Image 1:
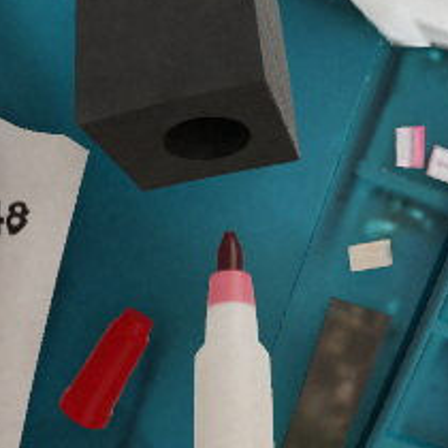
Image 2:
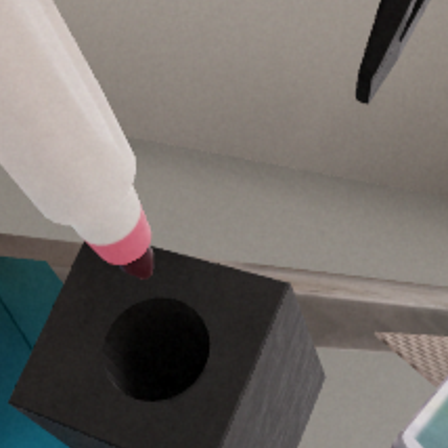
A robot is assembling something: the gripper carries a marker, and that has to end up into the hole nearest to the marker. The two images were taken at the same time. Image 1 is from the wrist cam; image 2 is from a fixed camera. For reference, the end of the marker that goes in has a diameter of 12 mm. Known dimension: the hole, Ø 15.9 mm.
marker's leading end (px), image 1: (229, 230)
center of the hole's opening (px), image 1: (206, 139)
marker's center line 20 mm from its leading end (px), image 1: (231, 345)
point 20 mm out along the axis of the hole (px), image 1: (215, 239)
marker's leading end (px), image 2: (146, 274)
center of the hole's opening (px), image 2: (154, 348)
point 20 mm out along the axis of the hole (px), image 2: (111, 293)
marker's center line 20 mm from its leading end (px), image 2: (89, 186)
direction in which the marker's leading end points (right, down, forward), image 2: [0.44, 0.44, 0.78]
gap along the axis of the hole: 20.5 mm
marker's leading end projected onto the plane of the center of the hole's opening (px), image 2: (187, 332)
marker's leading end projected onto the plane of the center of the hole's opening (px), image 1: (220, 125)

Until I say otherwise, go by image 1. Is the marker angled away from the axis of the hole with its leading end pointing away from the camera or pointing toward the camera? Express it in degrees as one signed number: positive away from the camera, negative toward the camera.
2

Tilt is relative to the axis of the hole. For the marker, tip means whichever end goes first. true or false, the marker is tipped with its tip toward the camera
false

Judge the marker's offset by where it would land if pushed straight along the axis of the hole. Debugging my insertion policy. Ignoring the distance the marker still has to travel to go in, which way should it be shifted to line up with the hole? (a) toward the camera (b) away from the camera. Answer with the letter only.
b

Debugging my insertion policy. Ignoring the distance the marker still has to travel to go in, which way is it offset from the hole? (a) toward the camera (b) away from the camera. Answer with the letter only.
a

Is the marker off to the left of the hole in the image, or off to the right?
It's off to the right.

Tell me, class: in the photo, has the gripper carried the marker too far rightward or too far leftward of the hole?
It has carried it too far rightward.

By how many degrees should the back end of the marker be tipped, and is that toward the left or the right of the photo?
4°, toward the right.

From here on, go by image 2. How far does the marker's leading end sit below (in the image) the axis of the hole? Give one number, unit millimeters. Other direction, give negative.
-1.6
